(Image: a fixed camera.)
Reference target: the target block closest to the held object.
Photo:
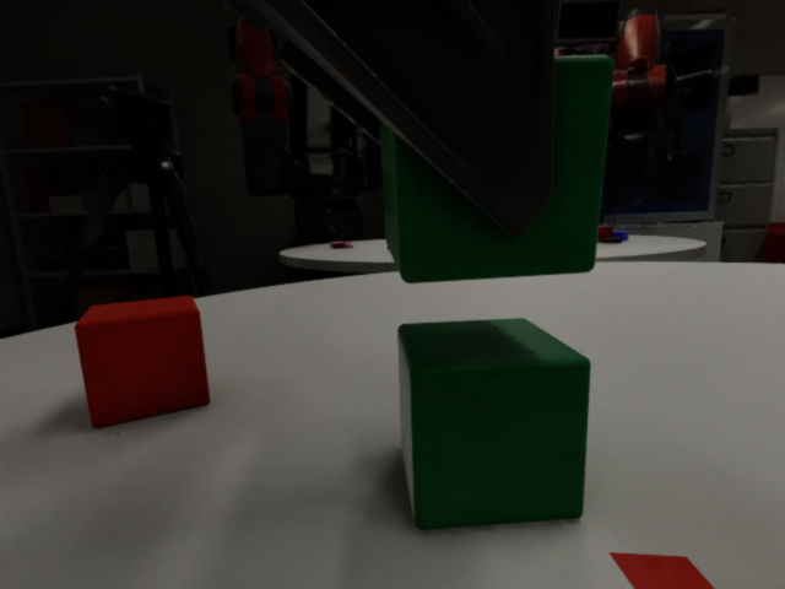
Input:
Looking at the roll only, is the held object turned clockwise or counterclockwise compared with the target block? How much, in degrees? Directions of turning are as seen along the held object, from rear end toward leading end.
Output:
1° counterclockwise
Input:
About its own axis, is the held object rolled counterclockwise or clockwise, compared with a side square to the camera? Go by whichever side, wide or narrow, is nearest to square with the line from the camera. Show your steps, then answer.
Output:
Across its leading end, its midline runs from [392, 262] to [553, 253]
Square to the camera, that would run from [393, 257] to [560, 258]
So it's rolled about 16° counterclockwise
Answer: Counterclockwise
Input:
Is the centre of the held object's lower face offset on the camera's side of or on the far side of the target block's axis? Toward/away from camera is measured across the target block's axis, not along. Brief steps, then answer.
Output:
Leading end at [474, 258], target block at [479, 336]
Gap along the axis ≈ 26.0 mm
Pushed straight on, it lands at [474, 341]
Its miss has a component of 4.4 px towards the camera
Scale that way ≈ 0.87 px/mm
Offset = 4.4 / 0.87 = 5.1 mm
Answer: Camera's side
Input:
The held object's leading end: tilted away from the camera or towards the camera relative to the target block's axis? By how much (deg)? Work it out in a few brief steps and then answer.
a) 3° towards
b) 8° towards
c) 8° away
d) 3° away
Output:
If it were straight, the held object would be seen about 85° from end-on
It's seen about 77° from end-on
Its rear end leans 85 - 77 = 8° towards the camera, so its leading end points away from the camera
Answer: c
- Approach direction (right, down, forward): [0.04, 0.98, 0.17]
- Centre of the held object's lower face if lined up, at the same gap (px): [478, 256]
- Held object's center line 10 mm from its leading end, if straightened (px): [473, 224]
